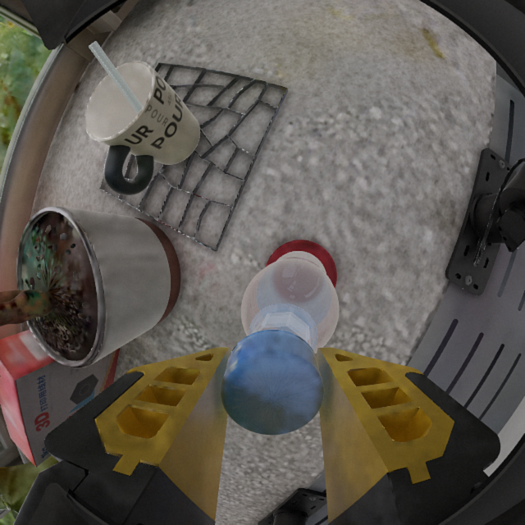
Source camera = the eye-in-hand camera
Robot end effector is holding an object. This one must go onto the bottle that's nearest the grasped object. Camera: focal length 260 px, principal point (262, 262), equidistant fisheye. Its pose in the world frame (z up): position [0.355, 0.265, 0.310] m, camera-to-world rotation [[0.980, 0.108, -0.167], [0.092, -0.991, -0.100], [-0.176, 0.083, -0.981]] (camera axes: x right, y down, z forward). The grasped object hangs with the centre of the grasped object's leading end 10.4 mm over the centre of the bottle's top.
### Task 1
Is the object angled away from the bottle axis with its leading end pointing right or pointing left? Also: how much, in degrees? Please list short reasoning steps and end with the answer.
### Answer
Leading end at (272, 370)
10 mm back along its center line: (272, 384)
If it were straight, that would be at (268, 384)
The difference has a component of 4.0 px right
At about 3.11 px/mm, that's 4.0 / 3.11 = 1.3 mm
Its back end leans asin(1.3 / 10) = 7° that way, so its leading end points left
Answer: left, 7°

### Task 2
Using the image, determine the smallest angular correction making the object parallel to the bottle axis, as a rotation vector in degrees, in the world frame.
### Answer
[1, -8, 0]

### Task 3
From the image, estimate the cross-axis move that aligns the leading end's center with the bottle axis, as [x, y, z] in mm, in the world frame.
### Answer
[0.4, 1.9, 0.0]

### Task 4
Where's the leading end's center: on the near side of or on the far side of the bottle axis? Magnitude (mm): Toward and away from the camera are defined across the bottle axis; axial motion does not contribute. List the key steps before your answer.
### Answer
Leading end at (272, 370), bottle at (277, 353)
Gap along the axis ≈ 10.4 mm
Pushed straight on, it lands at (276, 357)
Its miss has a component of 4.4 px to the far side
Scale that way ≈ 2.26 px/mm
Offset = 4.4 / 2.26 = 1.9 mm
Answer: far side, 1.9 mm

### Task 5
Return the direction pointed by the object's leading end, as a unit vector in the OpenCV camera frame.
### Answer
[0.04, -0.07, 1.00]
